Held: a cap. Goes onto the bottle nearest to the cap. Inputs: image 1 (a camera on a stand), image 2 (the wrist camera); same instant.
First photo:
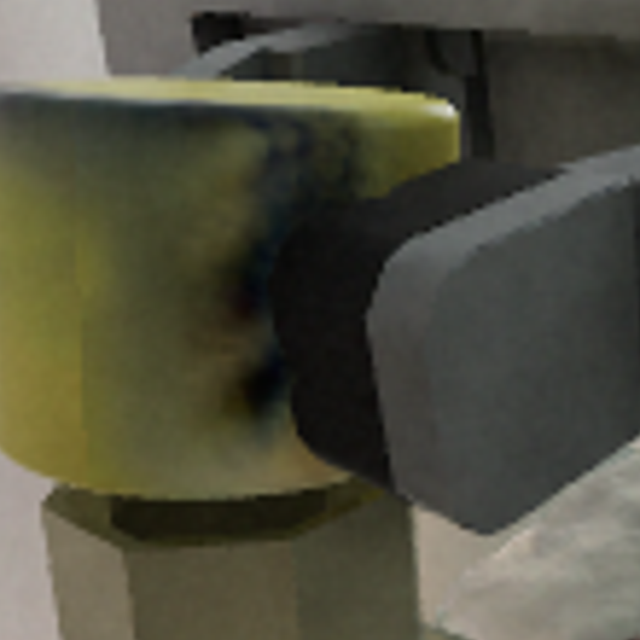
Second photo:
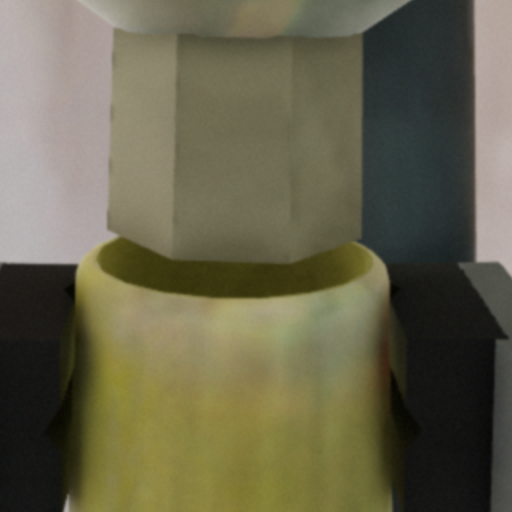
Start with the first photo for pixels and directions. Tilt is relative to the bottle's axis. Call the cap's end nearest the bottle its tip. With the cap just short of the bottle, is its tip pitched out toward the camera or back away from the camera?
Out toward the camera
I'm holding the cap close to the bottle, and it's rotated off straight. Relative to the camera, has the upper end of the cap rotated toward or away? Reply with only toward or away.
away
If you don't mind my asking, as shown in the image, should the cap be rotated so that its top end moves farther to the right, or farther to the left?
Its top end should move 4.4° farther to the left.
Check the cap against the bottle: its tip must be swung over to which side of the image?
Right
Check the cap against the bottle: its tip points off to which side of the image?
Left
